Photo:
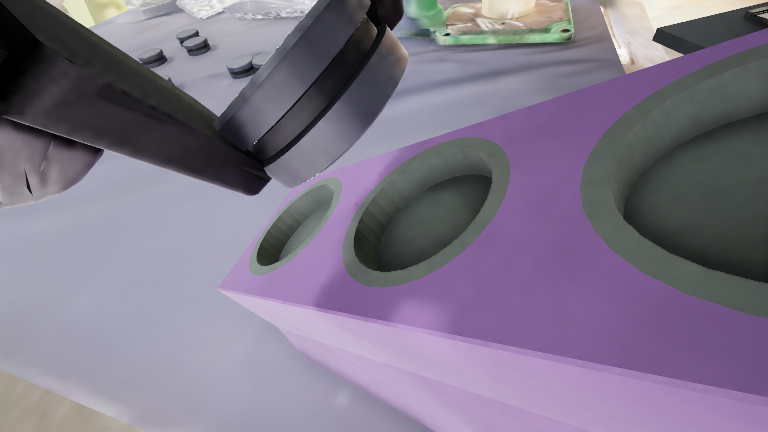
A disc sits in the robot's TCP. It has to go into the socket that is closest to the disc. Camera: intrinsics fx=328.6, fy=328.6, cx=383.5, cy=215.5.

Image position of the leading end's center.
[342, 120]

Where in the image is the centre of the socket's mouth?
[415, 203]

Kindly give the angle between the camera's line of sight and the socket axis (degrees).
58°

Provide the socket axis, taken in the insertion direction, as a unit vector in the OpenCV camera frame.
[0.59, 0.64, 0.49]

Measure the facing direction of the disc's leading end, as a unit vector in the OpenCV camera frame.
[0.66, 0.56, 0.50]

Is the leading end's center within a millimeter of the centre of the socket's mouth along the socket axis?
No

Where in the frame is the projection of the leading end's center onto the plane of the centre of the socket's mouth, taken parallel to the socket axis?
[416, 209]

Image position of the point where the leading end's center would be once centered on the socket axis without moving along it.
[343, 117]

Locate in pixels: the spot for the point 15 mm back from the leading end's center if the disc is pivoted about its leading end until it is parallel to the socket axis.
[284, 51]

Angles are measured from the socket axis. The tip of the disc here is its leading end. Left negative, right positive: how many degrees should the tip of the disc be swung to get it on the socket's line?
-6°

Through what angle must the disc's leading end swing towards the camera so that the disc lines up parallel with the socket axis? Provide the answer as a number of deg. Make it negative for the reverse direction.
1

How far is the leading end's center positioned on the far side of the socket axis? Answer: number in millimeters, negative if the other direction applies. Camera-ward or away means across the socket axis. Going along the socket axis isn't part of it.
-2.2
